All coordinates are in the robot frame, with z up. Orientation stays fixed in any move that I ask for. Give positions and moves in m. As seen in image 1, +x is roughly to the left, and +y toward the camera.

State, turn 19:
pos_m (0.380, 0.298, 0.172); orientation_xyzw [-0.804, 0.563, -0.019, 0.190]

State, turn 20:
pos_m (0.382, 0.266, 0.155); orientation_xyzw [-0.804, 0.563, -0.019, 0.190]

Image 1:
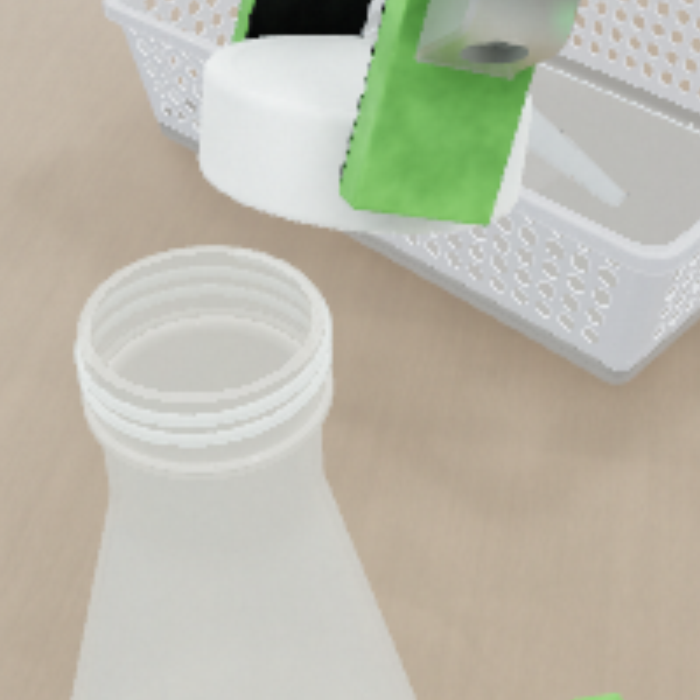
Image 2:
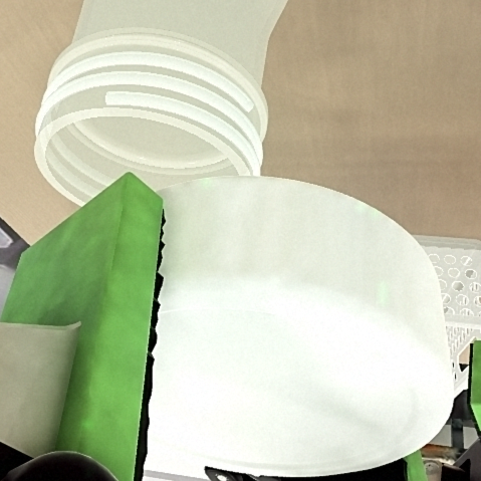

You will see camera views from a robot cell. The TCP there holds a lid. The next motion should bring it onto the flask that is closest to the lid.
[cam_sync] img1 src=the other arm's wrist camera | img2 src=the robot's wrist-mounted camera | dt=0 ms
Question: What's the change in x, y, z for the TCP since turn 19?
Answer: (0.002, -0.032, -0.017)
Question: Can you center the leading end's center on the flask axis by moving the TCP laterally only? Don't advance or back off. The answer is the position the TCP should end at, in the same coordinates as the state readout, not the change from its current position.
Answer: (0.411, 0.269, 0.155)
